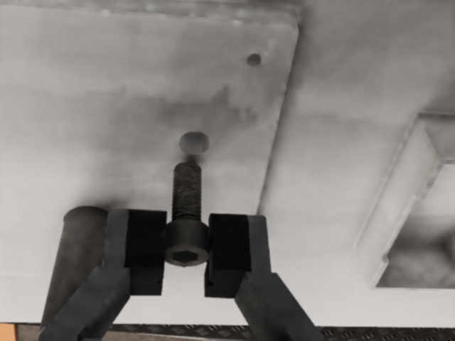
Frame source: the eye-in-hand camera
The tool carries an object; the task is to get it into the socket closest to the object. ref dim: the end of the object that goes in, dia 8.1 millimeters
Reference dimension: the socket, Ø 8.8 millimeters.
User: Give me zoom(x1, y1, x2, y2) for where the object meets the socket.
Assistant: zoom(130, 90, 290, 250)
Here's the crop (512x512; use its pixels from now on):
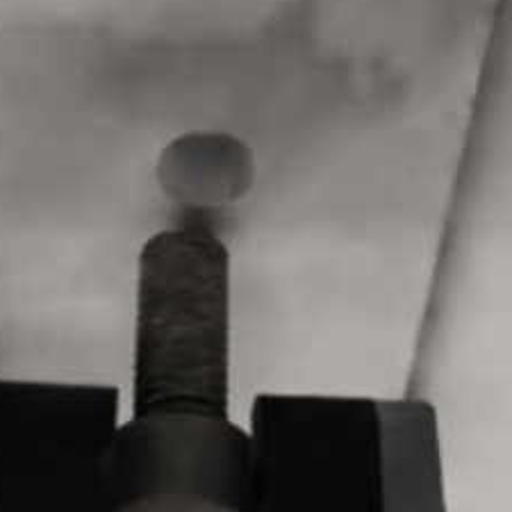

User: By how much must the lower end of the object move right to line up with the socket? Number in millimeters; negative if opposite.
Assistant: 2.1

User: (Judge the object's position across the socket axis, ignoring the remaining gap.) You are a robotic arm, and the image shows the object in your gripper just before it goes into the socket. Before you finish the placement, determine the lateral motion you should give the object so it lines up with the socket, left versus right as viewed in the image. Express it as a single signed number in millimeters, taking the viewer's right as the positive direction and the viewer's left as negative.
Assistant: +2.1 mm

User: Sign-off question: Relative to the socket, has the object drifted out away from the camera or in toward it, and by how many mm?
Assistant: Out away from the camera, 6.9 mm

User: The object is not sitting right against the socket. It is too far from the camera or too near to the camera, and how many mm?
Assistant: Too far from the camera, by 6.9 mm.

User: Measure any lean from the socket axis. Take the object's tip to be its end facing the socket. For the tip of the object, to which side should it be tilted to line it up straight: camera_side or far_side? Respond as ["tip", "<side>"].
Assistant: ["tip", "far_side"]

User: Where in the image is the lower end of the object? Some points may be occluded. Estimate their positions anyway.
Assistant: [184, 253]

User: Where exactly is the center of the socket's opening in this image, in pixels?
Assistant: [207, 170]

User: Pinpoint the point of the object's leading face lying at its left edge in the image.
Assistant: [139, 252]

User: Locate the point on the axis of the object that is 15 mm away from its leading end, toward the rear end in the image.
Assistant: [181, 393]

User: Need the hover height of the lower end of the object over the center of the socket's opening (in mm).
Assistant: 3.7

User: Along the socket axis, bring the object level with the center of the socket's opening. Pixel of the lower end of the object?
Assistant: [184, 226]
